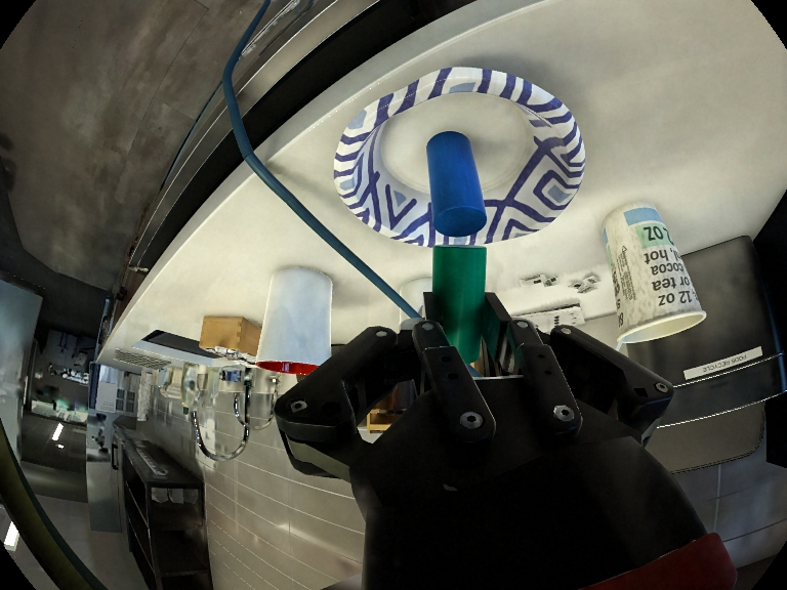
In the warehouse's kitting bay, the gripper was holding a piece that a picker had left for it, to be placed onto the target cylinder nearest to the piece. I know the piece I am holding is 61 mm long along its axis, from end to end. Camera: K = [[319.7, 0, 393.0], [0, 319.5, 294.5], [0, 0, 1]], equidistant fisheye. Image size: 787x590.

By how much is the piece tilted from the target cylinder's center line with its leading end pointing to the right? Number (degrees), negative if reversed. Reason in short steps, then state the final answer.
Leading end at (459, 245)
50 mm back along its center line: (456, 337)
If it were straight, that would be at (468, 340)
The difference has a component of 13.1 px to the left
At about 1.96 px/mm, that's 13.1 / 1.96 = 6.7 mm
Its tail end leans asin(6.7 / 50) = 8° that way, so its leading end points to the right
Final answer: 8

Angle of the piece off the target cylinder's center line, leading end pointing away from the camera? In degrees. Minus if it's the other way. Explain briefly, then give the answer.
If it were straight, the piece would be seen about 60° from end-on
It's seen about 93° from end-on
Its tail end leans 93 - 60 = 33° further from the camera, so its leading end points nearer to the camera
Final answer: -33

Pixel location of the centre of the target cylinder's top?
(460, 223)

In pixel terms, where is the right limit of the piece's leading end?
(486, 246)

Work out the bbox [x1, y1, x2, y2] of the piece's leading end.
[432, 244, 486, 247]

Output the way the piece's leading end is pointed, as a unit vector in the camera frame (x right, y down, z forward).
[0.00, -0.98, -0.21]

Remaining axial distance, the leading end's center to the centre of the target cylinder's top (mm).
12.5 mm

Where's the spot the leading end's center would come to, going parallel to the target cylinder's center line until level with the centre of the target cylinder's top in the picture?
(457, 225)

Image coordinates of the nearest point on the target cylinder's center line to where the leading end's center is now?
(462, 243)
